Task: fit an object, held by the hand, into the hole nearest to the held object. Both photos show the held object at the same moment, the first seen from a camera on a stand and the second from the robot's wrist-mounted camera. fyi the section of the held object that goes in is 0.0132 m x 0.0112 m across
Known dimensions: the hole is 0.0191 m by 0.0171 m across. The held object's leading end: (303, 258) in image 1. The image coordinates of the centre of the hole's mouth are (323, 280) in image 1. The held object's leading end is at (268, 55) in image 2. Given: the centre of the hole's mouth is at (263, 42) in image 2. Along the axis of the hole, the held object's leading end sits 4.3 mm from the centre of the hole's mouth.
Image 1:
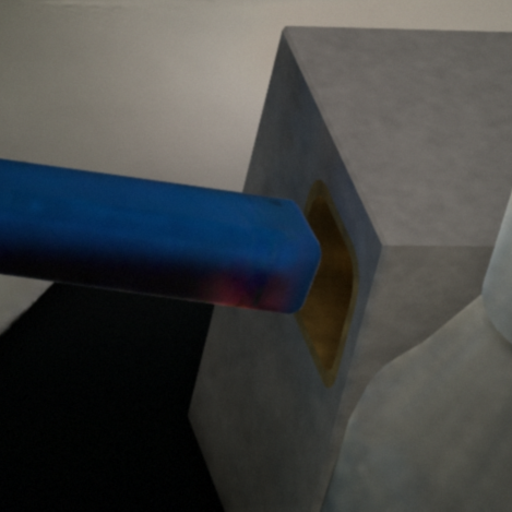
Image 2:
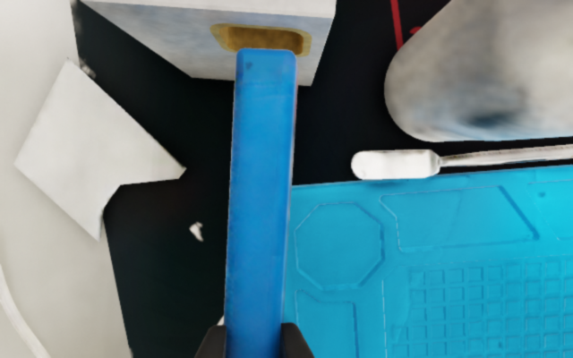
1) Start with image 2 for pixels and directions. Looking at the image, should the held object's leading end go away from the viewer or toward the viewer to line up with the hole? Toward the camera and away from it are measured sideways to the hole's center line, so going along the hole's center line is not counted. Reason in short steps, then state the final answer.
Image 2: leading end at (268, 55), hole at (263, 42)
Image 1: leading end at (303, 258), hole at (323, 280)
Let g be the gap along the axis, d the offset away from image 2's camera, and s the offset to the right in image 2
s ≈ 1.4 mm
In image 2 it looks 2.5 mm out along the axis: 0.95 g + 0.3 d = 2.5
In image 1 it looks -2.8 mm across the axis (down is positive): 0.73 d + 0.68 s = -2.8
Solving: g = 4.3 mm, d = -5.1 mm
So: away
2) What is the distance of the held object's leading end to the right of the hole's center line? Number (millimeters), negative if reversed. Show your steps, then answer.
Leading end at (268, 55), hole at (263, 42)
Gap along the axis ≈ 4.3 mm
Pushed straight in, it lands at (269, 35)
Its miss has a component of 6.3 px to the right
Scale that way ≈ 4.38 px/mm
Offset = 6.3 / 4.38 = 1.4 mm
So: 1.4
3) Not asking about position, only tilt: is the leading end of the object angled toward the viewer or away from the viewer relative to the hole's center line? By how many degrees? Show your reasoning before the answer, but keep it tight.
If it were straight, the object would be seen about 74° from end-on
It's seen about 65° from end-on
Its tail end leans 74 - 65 = 9° toward the viewer, so its leading end points away from the viewer
So: away, 9 degrees
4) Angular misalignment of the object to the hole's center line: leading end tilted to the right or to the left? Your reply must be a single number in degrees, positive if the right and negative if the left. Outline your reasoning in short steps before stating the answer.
Leading end at (268, 55)
50 mm back along its center line: (256, 283)
If it were straight, that would be at (254, 270)
The difference has a component of 1.9 px to the right
At about 4.41 px/mm, that's 1.9 / 4.41 = 0.4 mm
Its tail end leans asin(0.4 / 50) = 0° that way
So: 0
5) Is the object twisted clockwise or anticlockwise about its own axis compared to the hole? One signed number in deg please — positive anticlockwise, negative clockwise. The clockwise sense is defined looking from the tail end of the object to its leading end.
6
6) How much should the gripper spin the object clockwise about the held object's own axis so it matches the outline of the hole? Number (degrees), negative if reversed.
6
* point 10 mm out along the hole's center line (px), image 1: (248, 280)
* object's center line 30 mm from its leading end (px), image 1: (85, 227)
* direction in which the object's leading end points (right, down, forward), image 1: [0.90, 0.13, 0.42]
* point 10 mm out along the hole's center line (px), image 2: (260, 85)
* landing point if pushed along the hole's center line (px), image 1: (335, 258)
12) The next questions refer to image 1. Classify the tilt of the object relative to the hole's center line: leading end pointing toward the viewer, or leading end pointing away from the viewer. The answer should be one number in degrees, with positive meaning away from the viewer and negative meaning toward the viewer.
7
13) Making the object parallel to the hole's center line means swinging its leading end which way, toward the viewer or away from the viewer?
toward
